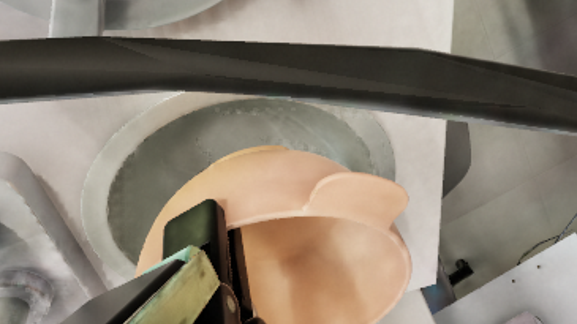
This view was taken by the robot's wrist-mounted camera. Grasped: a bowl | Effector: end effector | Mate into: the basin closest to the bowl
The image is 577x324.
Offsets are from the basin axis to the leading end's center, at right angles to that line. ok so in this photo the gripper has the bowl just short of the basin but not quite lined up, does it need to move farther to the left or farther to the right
farther to the left
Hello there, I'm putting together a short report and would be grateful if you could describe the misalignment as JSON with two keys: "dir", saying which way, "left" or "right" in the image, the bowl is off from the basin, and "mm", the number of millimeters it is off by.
{"dir": "right", "mm": 7}
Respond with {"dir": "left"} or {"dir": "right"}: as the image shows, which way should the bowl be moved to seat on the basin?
{"dir": "left"}
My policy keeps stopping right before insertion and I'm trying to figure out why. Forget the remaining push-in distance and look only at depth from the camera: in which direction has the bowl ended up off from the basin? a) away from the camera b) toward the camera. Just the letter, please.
b
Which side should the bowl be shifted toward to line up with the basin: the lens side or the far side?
the far side
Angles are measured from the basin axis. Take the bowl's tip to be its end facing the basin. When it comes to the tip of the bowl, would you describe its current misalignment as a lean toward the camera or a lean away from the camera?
Toward
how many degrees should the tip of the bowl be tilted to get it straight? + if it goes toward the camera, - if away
-4°
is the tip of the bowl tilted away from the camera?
no
